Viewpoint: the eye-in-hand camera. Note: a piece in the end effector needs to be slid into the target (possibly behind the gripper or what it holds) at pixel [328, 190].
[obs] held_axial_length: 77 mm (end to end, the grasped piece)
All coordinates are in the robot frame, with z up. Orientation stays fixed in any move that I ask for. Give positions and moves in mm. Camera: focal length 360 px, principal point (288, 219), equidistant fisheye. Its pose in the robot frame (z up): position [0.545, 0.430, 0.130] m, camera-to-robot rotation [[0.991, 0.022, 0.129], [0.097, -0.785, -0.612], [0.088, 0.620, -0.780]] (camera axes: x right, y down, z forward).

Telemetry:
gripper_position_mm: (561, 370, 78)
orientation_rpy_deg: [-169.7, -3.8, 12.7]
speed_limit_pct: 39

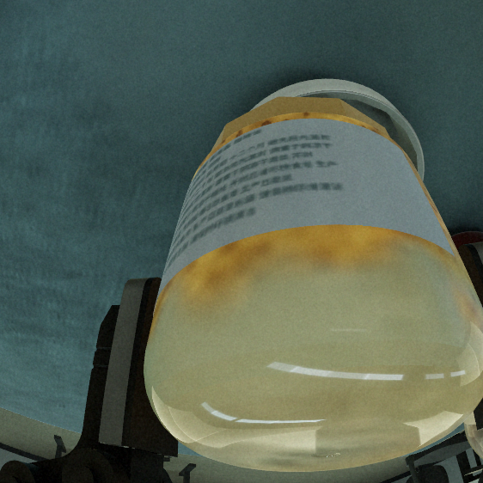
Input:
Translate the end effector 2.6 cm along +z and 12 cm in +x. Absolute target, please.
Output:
(681, 370, 104)
